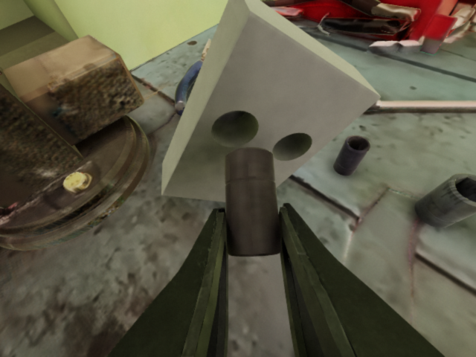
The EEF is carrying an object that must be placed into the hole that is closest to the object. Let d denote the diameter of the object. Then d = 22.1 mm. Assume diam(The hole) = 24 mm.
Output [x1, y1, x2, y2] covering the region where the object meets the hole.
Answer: [180, 40, 430, 290]
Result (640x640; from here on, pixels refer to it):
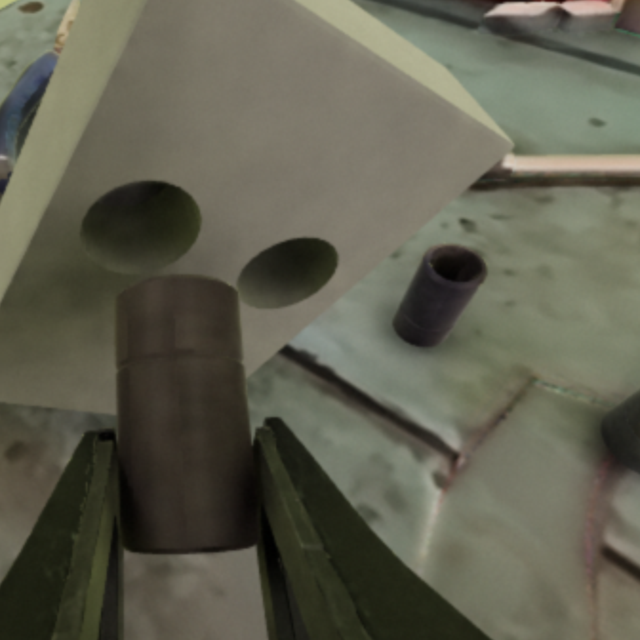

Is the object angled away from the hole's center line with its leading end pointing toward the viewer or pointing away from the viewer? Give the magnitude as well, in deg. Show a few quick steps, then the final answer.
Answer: If it were straight, the object would be seen about 51° from end-on
It's seen about 70° from end-on
Its rear end leans 70 - 51 = 19° away from the viewer, so its leading end points toward the viewer
Answer: 19° toward

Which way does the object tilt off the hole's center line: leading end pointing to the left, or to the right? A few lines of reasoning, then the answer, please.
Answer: Leading end at (175, 296)
30 mm back along its center line: (185, 467)
If it were straight, that would be at (215, 449)
The difference has a component of 33.9 px to the left
At about 6.39 px/mm, that's 33.9 / 6.39 = 5.3 mm
Its rear end leans asin(5.3 / 30) = 10° that way, so its leading end points to the right
Answer: Right

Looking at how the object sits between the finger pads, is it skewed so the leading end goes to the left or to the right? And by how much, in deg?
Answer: 0°

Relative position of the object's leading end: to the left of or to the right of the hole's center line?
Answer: Right

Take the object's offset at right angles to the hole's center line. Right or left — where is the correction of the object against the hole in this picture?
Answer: Left

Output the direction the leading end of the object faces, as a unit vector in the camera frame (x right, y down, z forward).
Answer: [-0.04, -0.97, 0.25]

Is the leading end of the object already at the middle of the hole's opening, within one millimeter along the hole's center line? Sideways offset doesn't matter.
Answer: No

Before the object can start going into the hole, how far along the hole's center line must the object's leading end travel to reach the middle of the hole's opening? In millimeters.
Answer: 17.7 mm

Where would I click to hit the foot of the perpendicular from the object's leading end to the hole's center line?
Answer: (157, 300)

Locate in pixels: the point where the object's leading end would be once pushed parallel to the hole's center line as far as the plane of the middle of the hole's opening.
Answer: (157, 227)
